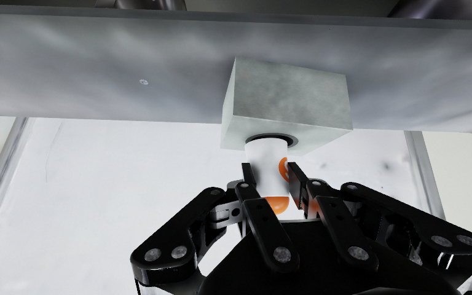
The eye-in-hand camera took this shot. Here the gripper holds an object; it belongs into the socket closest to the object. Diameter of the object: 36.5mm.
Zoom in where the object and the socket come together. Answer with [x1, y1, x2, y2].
[190, 120, 320, 250]
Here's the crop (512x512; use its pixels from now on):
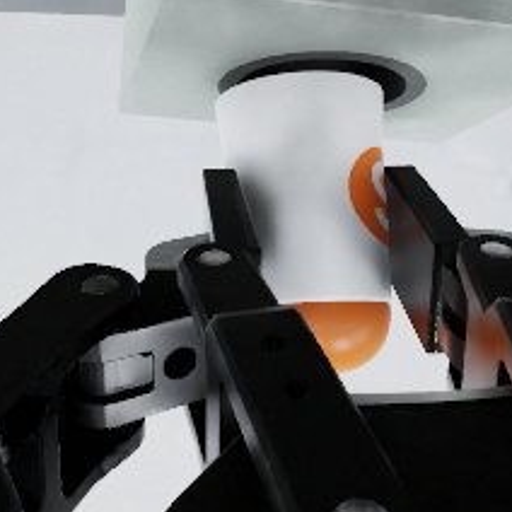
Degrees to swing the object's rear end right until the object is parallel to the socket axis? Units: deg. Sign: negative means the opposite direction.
-4
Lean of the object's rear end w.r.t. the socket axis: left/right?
right
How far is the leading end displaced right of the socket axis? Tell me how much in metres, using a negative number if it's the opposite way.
-0.0050
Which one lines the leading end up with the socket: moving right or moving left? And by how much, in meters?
right, 0.0050 m
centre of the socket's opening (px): (320, 89)
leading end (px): (297, 101)
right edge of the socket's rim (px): (406, 88)
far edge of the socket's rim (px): (319, 114)
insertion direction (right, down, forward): [0.04, -0.95, 0.30]
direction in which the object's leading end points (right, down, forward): [-0.03, -0.95, 0.32]
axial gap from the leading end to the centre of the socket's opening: 0.0038 m
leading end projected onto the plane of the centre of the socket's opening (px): (297, 85)
